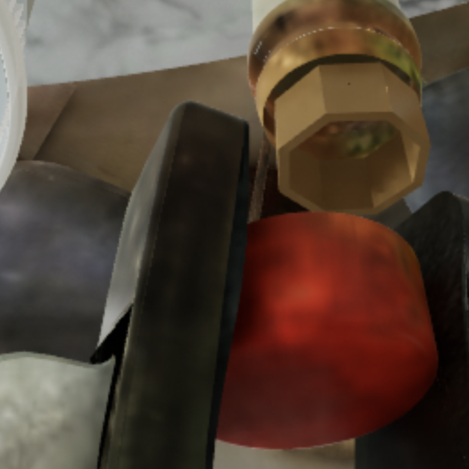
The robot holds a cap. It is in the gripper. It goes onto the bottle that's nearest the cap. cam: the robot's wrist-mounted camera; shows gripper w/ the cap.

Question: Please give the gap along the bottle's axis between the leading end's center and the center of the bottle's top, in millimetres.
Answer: 21.4 mm

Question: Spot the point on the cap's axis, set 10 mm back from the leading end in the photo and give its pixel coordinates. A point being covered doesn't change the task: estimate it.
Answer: (310, 369)

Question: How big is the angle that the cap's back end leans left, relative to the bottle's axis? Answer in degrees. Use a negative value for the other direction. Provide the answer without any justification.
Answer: -3

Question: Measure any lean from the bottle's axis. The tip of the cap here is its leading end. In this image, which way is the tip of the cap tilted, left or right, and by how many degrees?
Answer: Left, 3 degrees

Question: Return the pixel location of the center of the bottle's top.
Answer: (354, 168)

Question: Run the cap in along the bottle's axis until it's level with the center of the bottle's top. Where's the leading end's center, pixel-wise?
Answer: (287, 148)

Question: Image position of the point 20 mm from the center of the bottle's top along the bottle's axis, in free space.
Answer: (375, 296)

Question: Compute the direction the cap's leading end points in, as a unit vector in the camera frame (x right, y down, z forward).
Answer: [-0.14, -0.70, 0.70]

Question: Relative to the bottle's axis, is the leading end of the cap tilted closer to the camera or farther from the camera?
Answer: Farther

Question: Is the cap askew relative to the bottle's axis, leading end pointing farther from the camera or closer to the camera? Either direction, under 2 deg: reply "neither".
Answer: Farther

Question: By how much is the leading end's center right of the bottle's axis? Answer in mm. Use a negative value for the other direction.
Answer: -8.2

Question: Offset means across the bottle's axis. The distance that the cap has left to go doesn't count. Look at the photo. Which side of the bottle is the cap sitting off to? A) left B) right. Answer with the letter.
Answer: A

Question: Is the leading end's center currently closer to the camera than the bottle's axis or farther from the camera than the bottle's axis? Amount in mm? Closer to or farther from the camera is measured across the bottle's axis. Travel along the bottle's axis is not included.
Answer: Closer, 5.2 mm

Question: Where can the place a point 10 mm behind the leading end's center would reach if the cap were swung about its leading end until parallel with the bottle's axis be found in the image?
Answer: (307, 375)
